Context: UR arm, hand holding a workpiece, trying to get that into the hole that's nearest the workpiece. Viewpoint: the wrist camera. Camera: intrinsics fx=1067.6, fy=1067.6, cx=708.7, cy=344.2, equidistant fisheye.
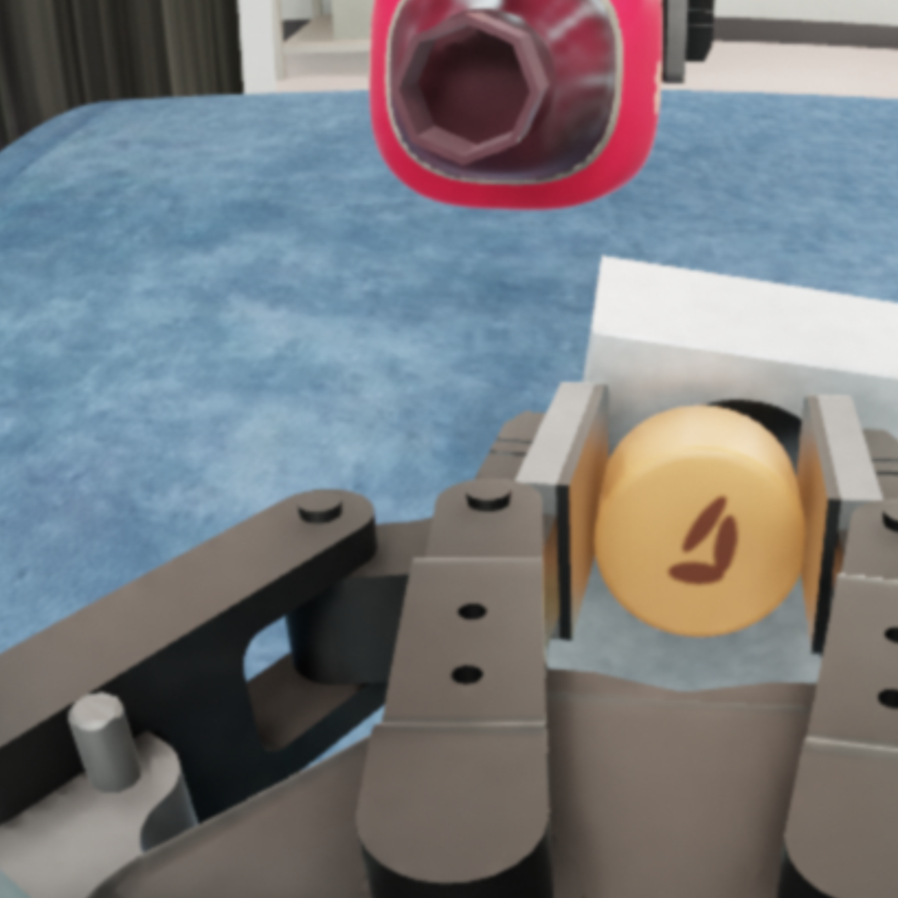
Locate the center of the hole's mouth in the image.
[733, 482]

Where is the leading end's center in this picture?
[699, 498]

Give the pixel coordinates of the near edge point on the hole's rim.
[729, 399]

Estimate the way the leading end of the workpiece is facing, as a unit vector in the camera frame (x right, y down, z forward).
[-0.02, -0.26, 0.97]

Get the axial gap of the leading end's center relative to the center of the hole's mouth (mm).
6.4

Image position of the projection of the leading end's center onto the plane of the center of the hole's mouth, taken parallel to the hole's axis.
[698, 473]

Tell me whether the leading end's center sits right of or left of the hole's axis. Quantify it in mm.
5.5 mm left

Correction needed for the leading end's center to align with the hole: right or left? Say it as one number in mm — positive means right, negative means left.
5.5

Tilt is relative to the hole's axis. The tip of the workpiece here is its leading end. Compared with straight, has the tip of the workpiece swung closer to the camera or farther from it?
farther

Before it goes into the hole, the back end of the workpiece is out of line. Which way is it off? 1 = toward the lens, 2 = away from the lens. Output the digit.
1

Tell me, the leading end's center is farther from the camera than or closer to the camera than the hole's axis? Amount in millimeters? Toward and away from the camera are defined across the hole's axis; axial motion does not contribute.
2.2 mm closer

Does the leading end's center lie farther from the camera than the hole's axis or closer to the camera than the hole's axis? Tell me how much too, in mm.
2.2 mm closer
